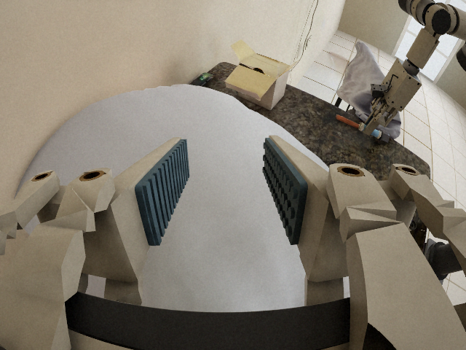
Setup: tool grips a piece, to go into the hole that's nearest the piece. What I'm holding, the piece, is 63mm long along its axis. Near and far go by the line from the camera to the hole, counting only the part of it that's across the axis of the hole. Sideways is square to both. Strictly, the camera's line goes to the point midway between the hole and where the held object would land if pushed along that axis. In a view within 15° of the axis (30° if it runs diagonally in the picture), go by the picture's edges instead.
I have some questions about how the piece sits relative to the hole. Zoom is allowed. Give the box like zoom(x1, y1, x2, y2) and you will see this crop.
zoom(320, 60, 420, 160)
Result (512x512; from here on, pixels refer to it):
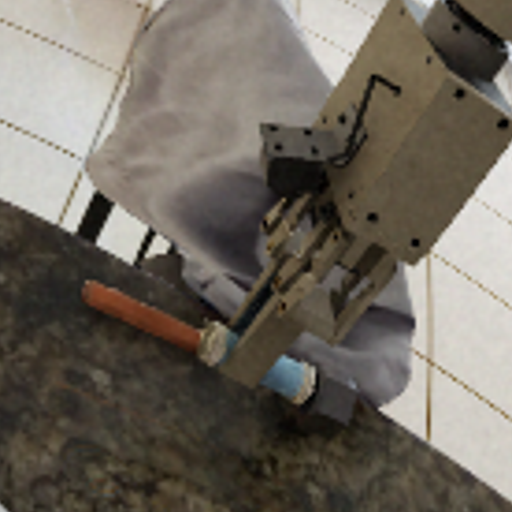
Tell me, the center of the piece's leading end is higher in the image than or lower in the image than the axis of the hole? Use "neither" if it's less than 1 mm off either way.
higher
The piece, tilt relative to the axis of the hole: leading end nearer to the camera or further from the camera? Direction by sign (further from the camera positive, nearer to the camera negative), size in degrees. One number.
6
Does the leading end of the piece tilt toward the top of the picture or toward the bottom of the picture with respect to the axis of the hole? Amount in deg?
down, 1°
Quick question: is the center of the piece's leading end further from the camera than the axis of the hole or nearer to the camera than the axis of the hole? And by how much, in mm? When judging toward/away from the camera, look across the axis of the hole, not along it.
Can't tell exactly from this view: somewhere between 12 mm nearer and 8 mm further. I'd look again from closer, or from another side.
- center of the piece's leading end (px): [304, 385]
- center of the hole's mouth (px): [308, 393]
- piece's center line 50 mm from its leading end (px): [225, 348]
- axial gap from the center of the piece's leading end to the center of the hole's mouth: 3 mm
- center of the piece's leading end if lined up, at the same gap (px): [304, 391]
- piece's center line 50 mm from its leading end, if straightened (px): [221, 348]
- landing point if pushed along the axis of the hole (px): [308, 387]
